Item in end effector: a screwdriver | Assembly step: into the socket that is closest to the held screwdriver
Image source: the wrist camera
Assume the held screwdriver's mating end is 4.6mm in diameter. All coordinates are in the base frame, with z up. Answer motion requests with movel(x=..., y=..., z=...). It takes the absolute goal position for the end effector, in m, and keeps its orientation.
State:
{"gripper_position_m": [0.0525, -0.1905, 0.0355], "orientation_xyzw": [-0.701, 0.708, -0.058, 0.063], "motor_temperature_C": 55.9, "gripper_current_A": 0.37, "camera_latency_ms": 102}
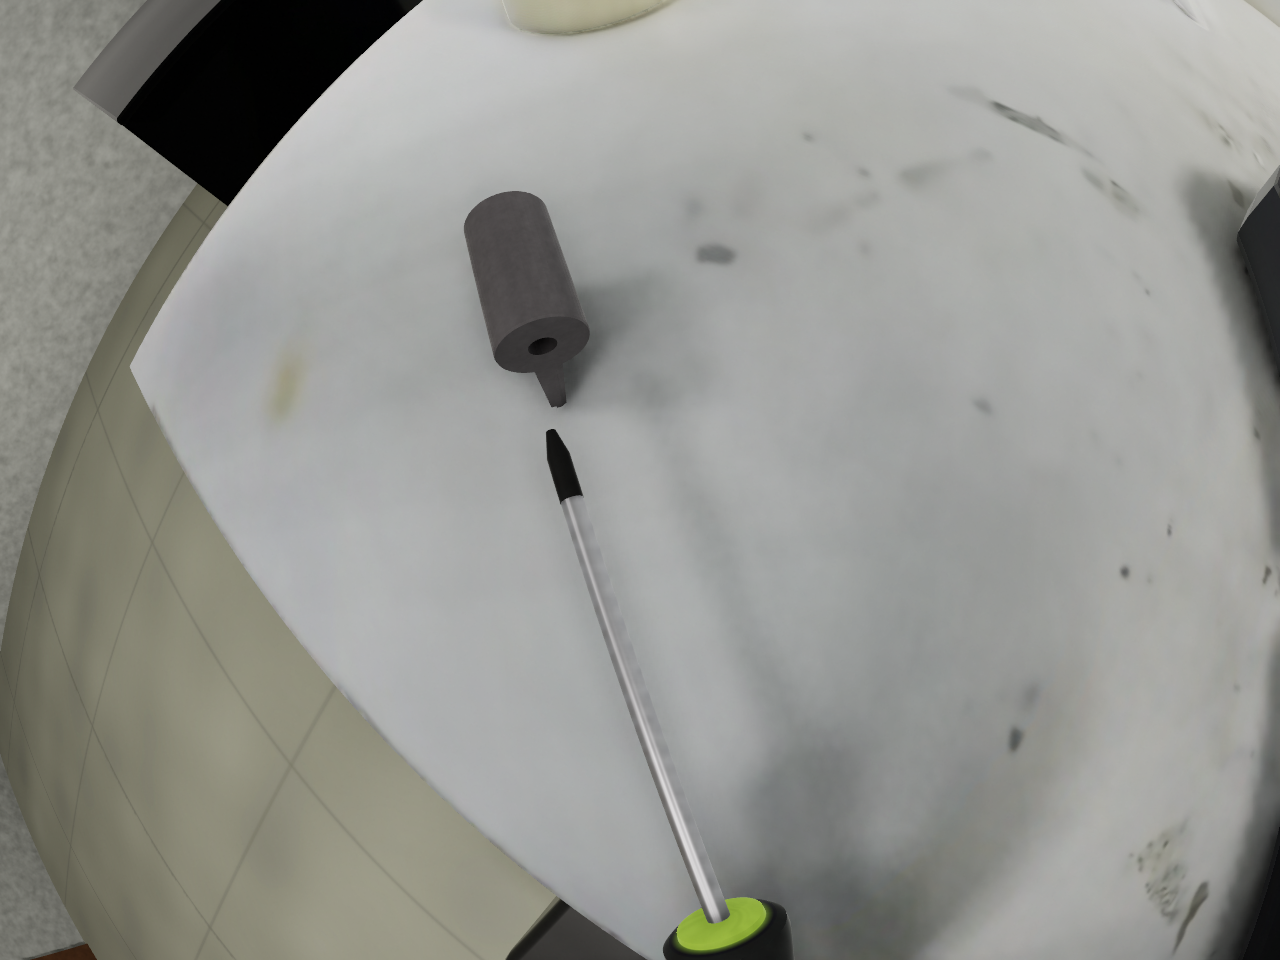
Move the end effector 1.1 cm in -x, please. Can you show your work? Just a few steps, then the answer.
Now at [0.0525, -0.1905, 0.0355]
Move by [-0.0110, 0.0000, 0.0000]
x: 0.0525 - 0.0110 = 0.0415
y: -0.1905 + 0.0000 = -0.1905
z: 0.0355 + 0.0000 = 0.0355
Answer: movel(x=0.0415, y=-0.1905, z=0.0355)
